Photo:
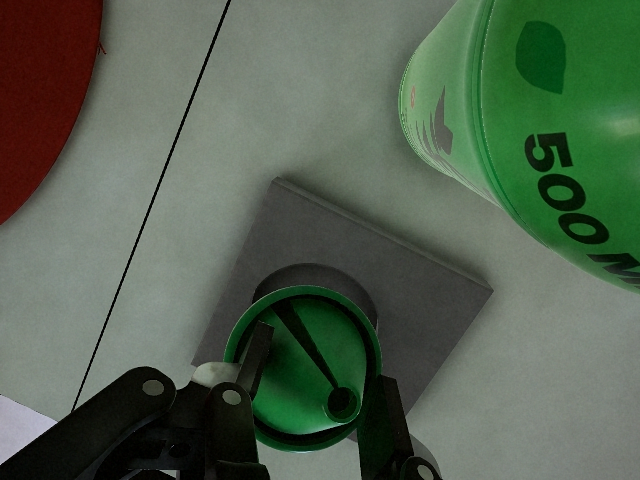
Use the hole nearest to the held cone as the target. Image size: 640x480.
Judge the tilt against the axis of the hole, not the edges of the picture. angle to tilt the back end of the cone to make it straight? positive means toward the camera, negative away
-29°
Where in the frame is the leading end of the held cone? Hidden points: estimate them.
(302,363)
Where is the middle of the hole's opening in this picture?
(311,325)
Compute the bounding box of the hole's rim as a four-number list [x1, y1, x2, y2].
[246, 263, 378, 381]
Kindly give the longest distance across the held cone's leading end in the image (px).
161 px
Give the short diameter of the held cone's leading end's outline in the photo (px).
151 px
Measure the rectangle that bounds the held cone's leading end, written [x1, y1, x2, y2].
[222, 285, 375, 445]
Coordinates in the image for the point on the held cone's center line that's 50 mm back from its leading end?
(327,388)
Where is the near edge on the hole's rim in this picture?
(325,265)
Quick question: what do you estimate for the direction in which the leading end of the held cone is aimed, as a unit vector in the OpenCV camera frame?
[-0.21, 0.14, 0.97]
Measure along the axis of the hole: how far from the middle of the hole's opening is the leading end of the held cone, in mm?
35.2 mm
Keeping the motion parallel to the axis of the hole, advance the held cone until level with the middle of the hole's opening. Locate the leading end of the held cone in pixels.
(311,324)
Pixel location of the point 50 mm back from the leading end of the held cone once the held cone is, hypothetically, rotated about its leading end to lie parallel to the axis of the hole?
(281,452)
